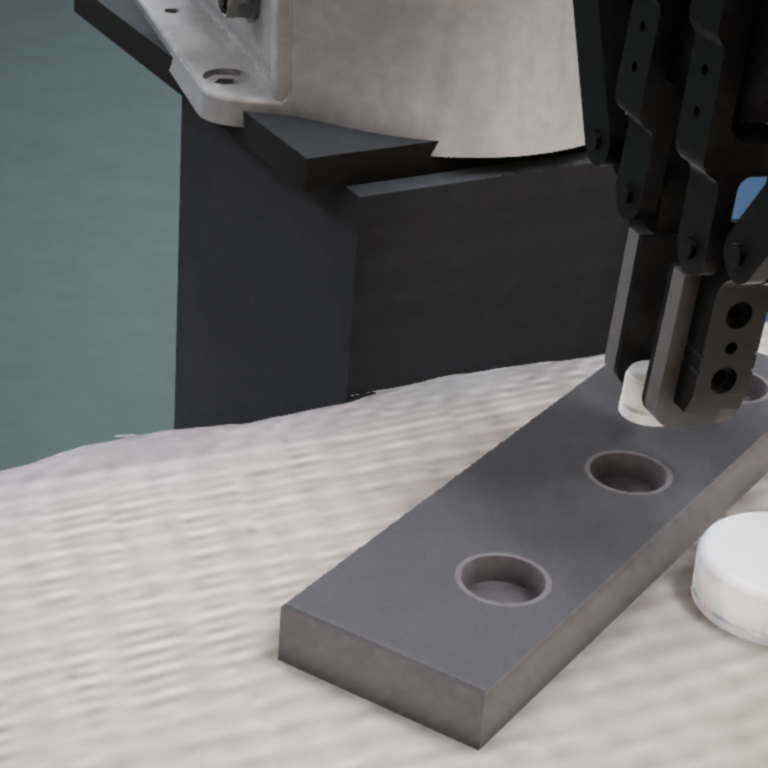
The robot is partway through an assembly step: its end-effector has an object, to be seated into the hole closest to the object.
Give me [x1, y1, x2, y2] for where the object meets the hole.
[520, 360, 720, 560]
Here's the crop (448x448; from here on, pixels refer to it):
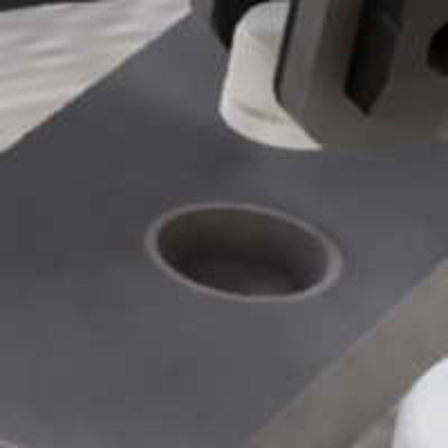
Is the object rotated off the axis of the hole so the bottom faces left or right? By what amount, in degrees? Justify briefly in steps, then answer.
Bottom at (288, 116)
10 mm back along its center line: (300, 30)
If it were straight, that would be at (301, 30)
The difference has a component of 0.9 px left
At about 9.91 px/mm, that's 0.9 / 9.91 = 0.1 mm
Its top leans asin(0.1 / 10) = 1° that way, so its bottom points right
So: Right, 1 degree
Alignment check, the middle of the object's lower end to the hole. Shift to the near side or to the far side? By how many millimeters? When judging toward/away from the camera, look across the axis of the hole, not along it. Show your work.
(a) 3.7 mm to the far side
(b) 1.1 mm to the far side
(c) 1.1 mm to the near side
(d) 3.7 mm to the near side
Bottom at (288, 116), hole at (243, 251)
Gap along the axis ≈ 15.9 mm
Pushed straight in, it lands at (268, 250)
Its miss has a component of 4.9 px to the far side
Scale that way ≈ 4.66 px/mm
Offset = 4.9 / 4.66 = 1.1 mm
So: c
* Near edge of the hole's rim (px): (236, 294)
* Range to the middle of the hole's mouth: 47.0 cm
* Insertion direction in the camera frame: [-0.07, 0.89, 0.46]
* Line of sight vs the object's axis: 63 degrees
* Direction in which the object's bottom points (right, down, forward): [-0.06, 0.89, 0.46]
